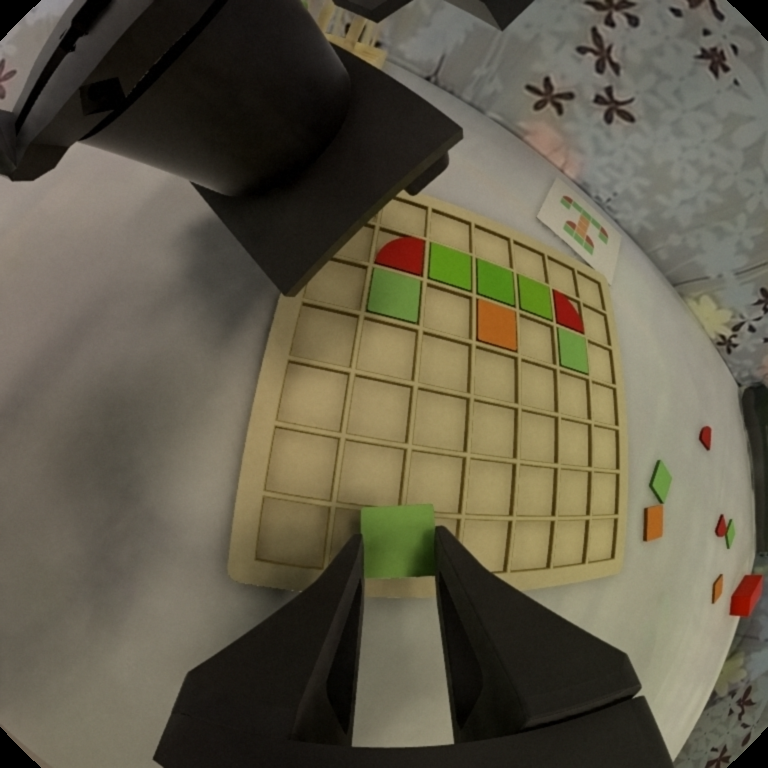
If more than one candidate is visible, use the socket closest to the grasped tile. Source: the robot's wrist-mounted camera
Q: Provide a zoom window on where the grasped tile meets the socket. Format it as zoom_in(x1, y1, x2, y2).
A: zoom_in(290, 470, 440, 620)
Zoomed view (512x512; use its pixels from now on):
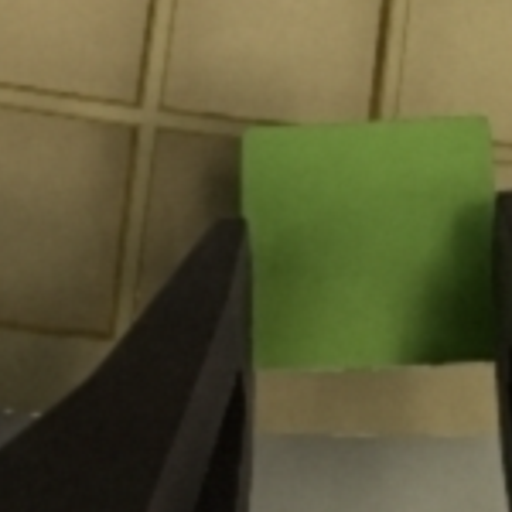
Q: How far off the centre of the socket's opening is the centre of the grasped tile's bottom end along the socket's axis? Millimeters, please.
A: 26.7 mm
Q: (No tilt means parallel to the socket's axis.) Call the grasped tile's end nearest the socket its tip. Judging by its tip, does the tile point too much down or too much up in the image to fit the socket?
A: down
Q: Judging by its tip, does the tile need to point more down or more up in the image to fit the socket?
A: up
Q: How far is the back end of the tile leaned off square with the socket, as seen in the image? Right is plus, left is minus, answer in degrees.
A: -22°
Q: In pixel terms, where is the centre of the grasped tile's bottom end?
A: (371, 247)
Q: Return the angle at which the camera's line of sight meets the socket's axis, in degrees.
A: 17°
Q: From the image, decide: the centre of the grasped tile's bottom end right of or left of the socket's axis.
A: Right
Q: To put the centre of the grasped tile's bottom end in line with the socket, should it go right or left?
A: Left
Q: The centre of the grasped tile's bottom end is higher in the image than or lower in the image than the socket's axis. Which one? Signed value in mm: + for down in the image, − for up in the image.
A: -4.1
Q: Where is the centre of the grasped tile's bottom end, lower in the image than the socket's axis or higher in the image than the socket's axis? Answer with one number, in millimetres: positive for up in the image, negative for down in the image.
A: +4.1
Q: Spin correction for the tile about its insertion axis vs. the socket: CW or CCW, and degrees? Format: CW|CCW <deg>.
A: CW 7
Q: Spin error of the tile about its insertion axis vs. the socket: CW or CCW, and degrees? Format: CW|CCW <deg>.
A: CCW 7
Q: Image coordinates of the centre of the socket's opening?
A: (255, 247)
